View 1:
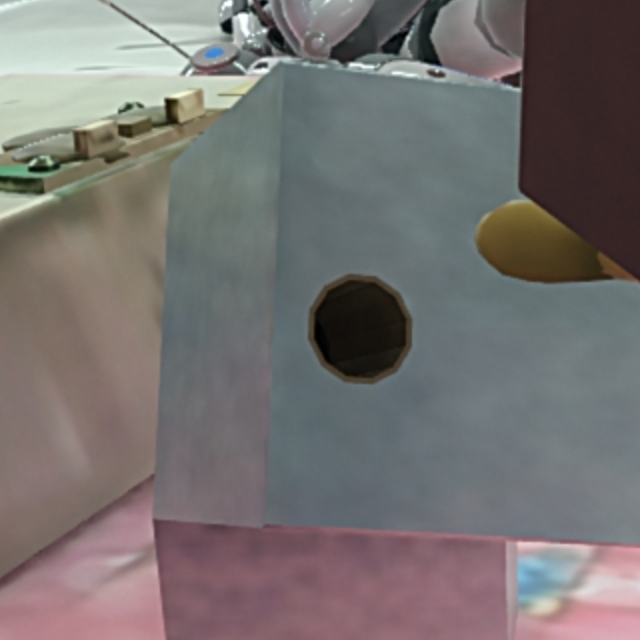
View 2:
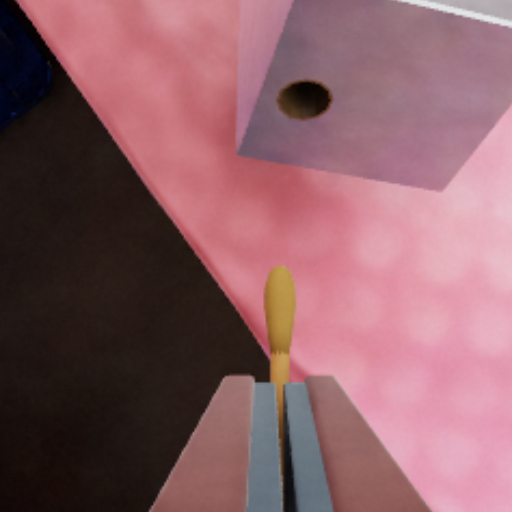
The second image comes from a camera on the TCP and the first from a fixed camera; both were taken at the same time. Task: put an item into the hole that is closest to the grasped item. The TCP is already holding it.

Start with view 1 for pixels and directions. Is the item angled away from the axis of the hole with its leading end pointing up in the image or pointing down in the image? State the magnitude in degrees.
14.1° up
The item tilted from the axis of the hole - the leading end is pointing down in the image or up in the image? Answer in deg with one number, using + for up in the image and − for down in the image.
14.1
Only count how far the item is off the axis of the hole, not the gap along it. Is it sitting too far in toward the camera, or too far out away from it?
Too far in toward the camera
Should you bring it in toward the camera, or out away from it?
Out away from it
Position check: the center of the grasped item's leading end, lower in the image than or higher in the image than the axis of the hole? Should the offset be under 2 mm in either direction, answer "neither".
higher
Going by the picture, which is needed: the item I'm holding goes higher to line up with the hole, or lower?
lower
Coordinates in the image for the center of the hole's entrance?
(360, 328)
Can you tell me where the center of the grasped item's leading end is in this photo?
(491, 235)
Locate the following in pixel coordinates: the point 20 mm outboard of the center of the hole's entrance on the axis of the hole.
(464, 297)
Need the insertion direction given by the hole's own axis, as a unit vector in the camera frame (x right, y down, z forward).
[-0.20, 0.12, 0.97]
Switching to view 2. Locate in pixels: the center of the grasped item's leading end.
(280, 266)
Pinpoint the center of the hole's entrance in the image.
(304, 100)
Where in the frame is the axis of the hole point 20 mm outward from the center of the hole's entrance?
(306, 200)
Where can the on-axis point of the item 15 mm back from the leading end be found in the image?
(280, 365)
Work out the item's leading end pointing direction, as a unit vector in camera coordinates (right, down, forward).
[0.00, -0.99, 0.11]
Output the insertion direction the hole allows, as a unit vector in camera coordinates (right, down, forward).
[0.01, -0.94, 0.35]
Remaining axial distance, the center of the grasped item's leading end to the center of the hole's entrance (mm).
33.8 mm
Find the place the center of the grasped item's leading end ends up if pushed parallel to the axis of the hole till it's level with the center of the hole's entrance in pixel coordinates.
(280, 88)
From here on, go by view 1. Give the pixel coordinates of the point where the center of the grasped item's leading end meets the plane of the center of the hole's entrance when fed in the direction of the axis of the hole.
(307, 306)
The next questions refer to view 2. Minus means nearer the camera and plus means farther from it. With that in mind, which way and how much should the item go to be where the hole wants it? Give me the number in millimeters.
+2.9 mm
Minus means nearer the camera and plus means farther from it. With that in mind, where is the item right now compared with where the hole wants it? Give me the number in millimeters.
-2.9 mm
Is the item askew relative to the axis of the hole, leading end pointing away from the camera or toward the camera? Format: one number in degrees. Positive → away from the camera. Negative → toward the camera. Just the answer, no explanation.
-14.2
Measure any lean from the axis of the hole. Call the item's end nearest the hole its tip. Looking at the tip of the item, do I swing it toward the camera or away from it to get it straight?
Away
